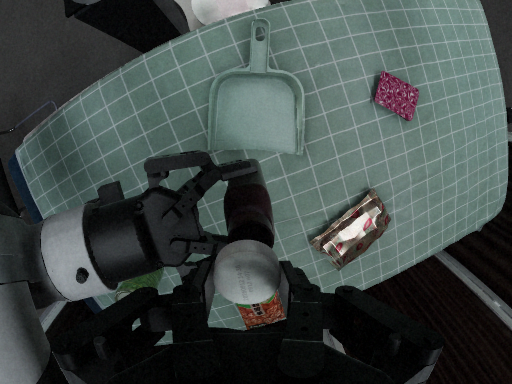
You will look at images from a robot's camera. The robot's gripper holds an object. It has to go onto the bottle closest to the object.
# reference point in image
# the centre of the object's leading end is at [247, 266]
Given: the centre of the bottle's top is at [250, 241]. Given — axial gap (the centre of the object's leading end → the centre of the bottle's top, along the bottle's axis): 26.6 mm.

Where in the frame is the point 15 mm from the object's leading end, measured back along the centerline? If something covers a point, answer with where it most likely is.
[246, 281]

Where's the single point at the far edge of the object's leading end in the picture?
[248, 290]

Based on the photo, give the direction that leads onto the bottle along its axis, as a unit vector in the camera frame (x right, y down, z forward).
[-0.05, -0.32, 0.95]

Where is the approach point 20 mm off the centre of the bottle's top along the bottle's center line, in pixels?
[251, 256]

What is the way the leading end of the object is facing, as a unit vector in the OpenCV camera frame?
[-0.03, -0.33, 0.94]

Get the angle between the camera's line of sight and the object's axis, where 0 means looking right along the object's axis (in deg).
37 degrees

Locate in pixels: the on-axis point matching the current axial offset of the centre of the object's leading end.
[252, 262]

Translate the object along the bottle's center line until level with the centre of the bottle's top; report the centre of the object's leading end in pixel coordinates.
[246, 245]

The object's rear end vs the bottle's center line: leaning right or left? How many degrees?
Left, 1 degree

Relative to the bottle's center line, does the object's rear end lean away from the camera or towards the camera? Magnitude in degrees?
Away, 1 degree

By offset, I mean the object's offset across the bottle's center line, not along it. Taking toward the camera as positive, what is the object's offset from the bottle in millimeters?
-3.2 mm

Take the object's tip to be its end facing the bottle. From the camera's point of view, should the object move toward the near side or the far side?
Toward the near side.
